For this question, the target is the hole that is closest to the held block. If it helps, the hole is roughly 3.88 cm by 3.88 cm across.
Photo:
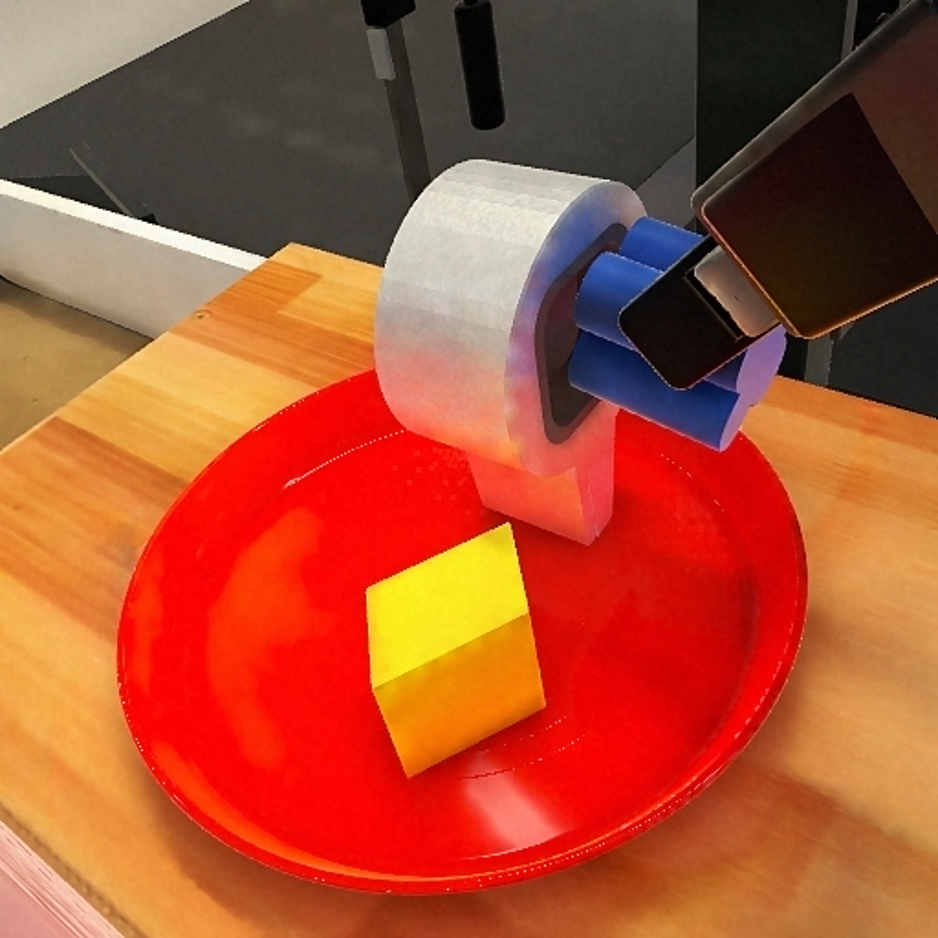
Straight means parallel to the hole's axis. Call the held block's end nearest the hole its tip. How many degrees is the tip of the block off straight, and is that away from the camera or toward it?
5°, toward the camera
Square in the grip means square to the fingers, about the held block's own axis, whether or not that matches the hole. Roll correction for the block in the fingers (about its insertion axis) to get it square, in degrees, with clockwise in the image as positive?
6°
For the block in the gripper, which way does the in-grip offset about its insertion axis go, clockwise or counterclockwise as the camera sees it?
counterclockwise
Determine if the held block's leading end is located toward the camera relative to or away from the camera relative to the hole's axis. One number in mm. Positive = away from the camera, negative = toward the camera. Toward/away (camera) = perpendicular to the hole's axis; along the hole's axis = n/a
-3.7
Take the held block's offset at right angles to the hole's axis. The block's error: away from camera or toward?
Toward the camera.
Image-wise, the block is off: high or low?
High
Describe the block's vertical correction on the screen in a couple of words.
Move it down
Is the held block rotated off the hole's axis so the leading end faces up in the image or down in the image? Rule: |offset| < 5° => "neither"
Up
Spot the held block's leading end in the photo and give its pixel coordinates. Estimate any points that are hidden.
(608, 302)
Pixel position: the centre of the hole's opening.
(588, 335)
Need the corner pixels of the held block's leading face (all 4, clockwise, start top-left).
(577, 276), (654, 202), (634, 323), (564, 399)
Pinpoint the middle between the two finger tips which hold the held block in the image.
(686, 313)
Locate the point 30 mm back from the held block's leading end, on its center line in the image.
(725, 349)
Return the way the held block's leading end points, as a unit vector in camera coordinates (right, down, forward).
[-0.82, -0.42, 0.39]
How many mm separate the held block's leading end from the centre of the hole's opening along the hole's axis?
4.7 mm
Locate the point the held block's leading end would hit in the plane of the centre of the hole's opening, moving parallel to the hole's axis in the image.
(591, 298)
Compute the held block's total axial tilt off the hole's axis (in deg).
9°
